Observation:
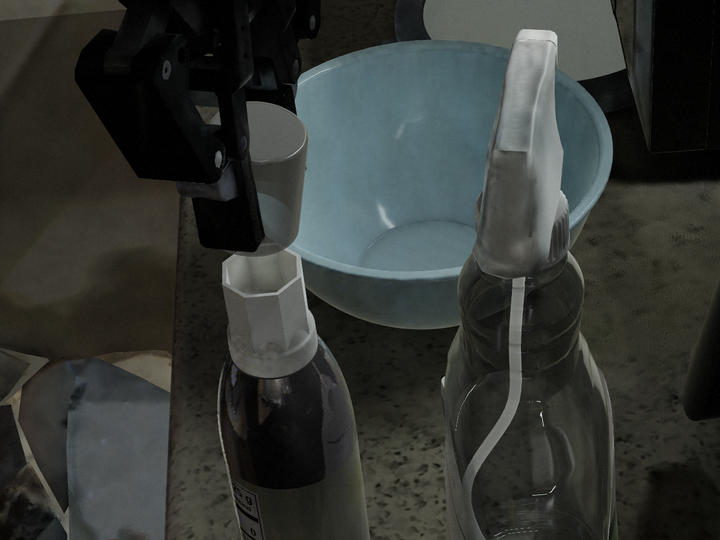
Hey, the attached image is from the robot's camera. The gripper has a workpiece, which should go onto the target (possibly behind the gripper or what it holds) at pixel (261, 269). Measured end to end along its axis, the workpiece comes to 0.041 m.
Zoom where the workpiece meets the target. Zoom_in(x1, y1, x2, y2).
zoom_in(110, 70, 370, 330)
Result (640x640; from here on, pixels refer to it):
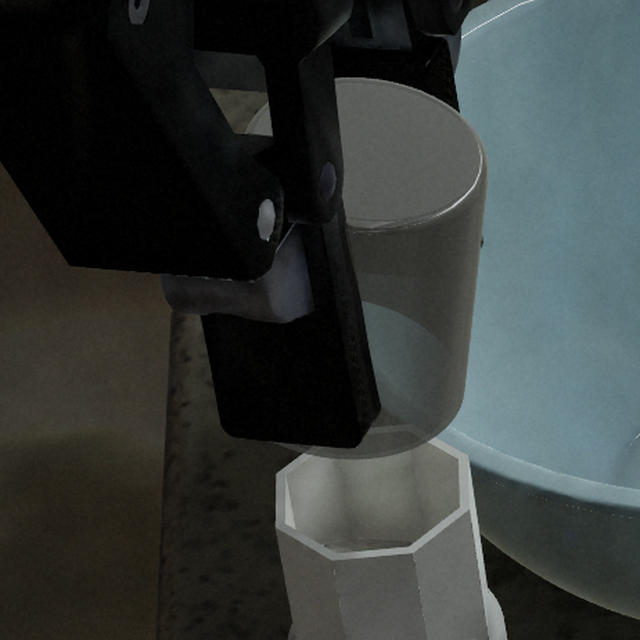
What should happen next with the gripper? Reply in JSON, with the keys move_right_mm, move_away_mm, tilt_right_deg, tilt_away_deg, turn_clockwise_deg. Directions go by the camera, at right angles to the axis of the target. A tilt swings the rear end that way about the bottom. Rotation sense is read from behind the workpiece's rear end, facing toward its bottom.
{"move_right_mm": 1.8, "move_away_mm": -2.2, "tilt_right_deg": -12, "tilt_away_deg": 2, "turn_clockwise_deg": 0}
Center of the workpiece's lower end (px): [339, 374]
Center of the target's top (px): [371, 491]
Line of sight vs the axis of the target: 49°
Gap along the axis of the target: 20.8 mm
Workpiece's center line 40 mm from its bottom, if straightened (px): [302, 152]
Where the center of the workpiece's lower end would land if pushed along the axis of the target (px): [357, 483]
